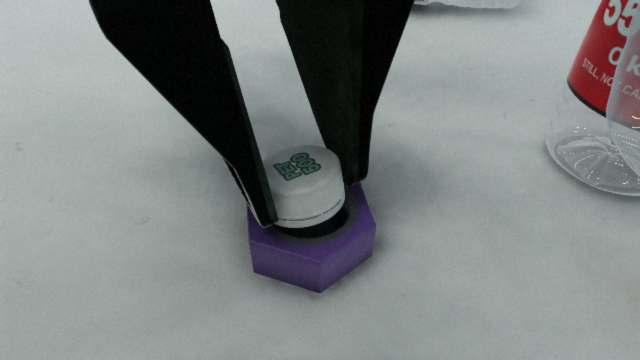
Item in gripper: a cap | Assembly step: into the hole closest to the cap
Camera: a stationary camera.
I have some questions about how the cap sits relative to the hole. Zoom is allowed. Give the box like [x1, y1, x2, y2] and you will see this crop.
[230, 120, 390, 280]
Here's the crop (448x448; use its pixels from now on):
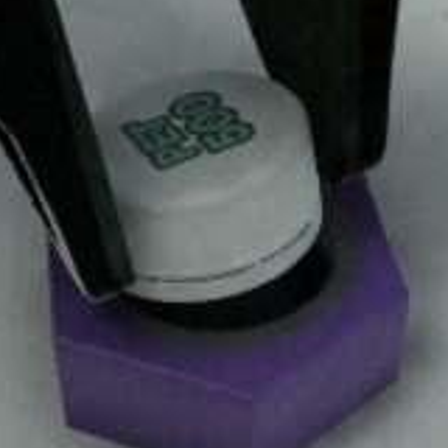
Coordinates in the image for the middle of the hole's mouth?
(219, 240)
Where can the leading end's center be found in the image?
(204, 223)
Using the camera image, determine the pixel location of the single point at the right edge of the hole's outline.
(337, 237)
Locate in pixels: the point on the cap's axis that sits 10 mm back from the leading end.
(192, 160)
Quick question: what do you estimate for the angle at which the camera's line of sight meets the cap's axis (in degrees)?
53
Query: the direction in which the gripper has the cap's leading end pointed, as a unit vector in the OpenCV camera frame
[0.13, 0.81, 0.57]
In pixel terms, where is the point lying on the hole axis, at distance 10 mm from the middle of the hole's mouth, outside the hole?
(218, 183)
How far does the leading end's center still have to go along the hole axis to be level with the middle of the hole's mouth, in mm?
4 mm
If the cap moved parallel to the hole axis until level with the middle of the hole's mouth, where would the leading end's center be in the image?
(205, 244)
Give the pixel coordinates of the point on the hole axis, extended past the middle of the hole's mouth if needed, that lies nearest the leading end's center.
(218, 219)
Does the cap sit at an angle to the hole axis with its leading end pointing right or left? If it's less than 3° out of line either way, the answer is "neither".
Right
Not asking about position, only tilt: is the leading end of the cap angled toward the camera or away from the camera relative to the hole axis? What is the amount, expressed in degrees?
6° toward
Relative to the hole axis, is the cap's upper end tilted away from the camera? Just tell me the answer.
Yes
